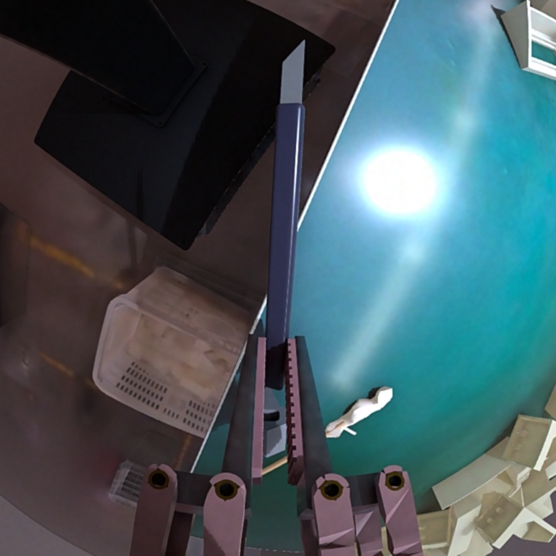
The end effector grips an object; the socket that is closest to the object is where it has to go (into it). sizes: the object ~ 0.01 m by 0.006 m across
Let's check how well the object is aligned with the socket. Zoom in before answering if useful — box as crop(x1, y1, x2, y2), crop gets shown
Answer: crop(220, 300, 360, 440)
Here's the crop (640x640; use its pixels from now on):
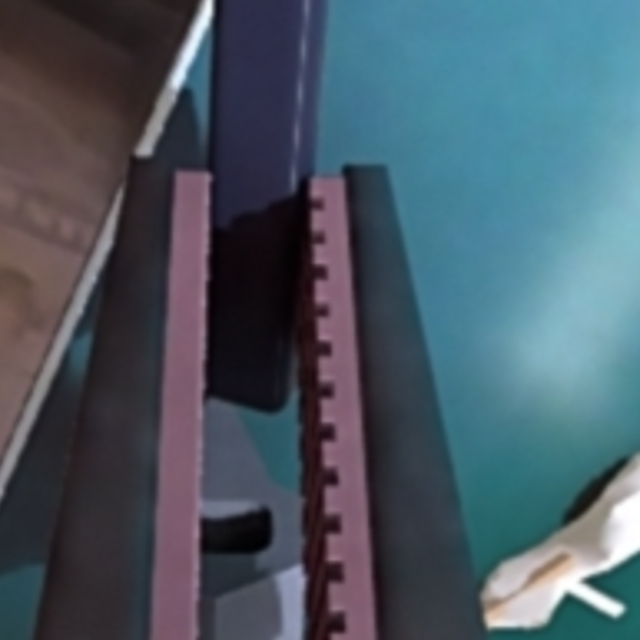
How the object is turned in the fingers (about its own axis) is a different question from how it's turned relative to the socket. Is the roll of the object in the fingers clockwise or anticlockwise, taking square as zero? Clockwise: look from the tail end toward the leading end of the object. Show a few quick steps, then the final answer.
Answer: Across its leading end, its midline runs from [202, 384] to [289, 409]
Square in the fingers, that would run from [199, 395] to [292, 398]
So it's rolled about 22° clockwise
Answer: Clockwise
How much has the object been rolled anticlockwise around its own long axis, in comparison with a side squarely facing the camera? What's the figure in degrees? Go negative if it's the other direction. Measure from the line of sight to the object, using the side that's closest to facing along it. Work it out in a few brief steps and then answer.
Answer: Across its leading end, its midline runs from [202, 384] to [289, 409]
Square to the camera, that would run from [199, 393] to [292, 399]
So it's rolled about 19° clockwise
Answer: -19
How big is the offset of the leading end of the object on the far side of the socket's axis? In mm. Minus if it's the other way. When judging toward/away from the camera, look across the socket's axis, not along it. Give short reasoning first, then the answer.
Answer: Leading end at [245, 397], socket at [216, 526]
Gap along the axis ≈ 20.1 mm
Pushed straight in, it lands at [241, 527]
Its miss has a component of 0.7 px nearer to the camera
Scale that way ≈ 5.99 px/mm
Offset = 0.7 / 5.99 = 0.1 mm
Answer: -0.1
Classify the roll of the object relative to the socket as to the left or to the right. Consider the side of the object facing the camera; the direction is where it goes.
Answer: Left
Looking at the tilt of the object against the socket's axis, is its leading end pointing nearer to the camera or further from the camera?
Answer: Further
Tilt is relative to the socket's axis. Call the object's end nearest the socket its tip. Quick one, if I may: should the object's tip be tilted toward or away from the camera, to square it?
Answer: Toward
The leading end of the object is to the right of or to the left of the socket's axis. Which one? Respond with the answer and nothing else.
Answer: Right
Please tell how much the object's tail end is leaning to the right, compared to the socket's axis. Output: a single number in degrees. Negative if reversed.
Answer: 1
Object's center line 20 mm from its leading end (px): [255, 243]
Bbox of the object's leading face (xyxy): [197, 372, 294, 422]
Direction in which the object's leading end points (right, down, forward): [-0.06, 0.95, 0.32]
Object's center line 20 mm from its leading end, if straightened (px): [251, 240]
